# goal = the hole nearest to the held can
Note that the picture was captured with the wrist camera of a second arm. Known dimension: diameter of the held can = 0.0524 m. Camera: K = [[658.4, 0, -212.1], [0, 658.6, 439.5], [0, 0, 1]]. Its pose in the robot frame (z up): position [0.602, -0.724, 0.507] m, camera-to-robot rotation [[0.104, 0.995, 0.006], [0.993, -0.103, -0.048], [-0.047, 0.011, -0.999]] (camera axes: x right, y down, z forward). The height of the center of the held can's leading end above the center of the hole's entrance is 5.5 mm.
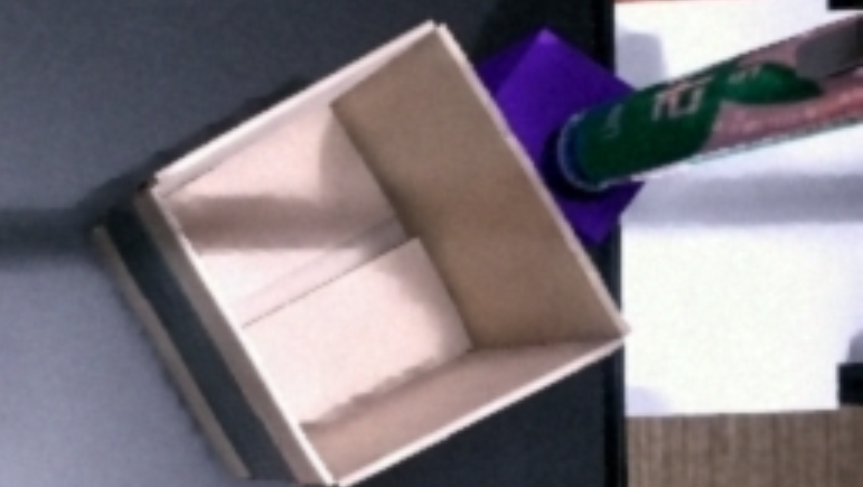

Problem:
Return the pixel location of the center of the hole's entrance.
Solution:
[586, 159]
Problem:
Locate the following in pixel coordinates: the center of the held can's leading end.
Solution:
[592, 149]
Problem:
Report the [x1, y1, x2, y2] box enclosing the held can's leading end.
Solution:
[556, 108, 628, 191]
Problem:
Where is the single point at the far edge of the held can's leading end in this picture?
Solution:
[627, 136]
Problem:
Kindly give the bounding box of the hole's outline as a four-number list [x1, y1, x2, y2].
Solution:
[541, 116, 632, 202]
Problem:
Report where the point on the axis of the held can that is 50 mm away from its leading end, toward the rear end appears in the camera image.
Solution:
[708, 114]
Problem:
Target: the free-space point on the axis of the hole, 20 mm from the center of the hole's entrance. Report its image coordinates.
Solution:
[624, 146]
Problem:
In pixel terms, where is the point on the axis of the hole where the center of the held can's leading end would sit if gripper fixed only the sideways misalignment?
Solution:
[596, 156]
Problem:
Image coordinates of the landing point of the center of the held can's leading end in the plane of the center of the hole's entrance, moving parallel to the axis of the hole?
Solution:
[582, 153]
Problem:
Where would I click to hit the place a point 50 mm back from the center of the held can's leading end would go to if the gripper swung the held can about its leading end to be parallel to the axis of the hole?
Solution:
[697, 111]
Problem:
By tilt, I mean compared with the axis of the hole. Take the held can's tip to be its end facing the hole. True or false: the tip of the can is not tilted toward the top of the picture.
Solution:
False
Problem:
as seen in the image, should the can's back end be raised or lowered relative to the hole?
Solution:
it should be raised.
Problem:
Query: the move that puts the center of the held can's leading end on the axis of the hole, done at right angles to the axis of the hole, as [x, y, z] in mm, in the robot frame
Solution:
[4.4, 2.0, 0.0]
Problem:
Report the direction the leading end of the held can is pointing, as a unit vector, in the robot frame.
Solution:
[-0.05, -0.13, -0.99]
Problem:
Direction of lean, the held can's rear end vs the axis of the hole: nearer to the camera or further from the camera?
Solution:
further
